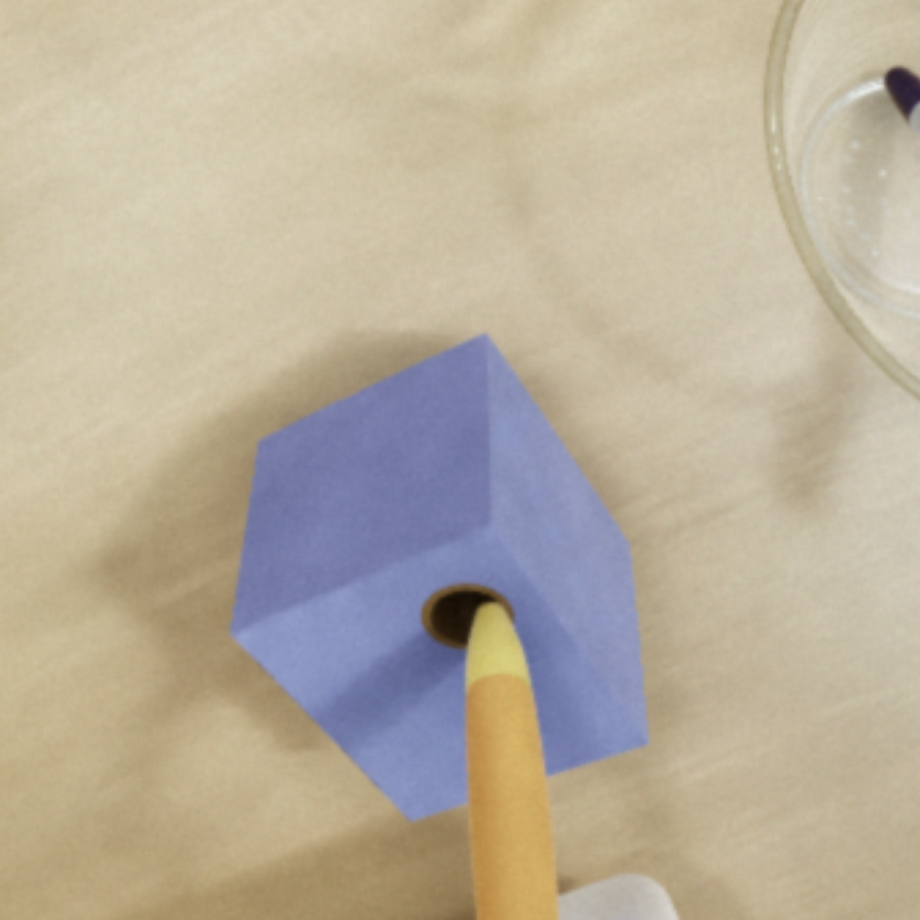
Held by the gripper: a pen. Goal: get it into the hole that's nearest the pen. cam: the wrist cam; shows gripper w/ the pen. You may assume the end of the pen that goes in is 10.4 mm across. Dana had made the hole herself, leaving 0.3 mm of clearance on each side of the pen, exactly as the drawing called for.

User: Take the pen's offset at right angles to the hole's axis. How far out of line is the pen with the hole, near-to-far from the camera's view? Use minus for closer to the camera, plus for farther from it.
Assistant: -2.9 mm
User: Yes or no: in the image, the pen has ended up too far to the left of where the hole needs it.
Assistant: No
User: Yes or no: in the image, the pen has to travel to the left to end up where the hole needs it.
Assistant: Yes
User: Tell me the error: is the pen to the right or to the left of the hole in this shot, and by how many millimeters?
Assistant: To the right, 3.4 millimeters
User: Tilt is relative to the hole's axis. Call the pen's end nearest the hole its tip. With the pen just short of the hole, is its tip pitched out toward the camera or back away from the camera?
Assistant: Out toward the camera
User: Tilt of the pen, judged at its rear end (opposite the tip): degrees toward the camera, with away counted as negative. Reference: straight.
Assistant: -3°
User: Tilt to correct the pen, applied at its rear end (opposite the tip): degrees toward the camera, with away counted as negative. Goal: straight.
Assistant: 3°
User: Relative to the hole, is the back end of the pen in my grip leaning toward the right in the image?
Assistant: Yes
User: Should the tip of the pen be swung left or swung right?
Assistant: It should be swung right.
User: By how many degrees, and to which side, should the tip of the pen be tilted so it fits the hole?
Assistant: 4° to the right
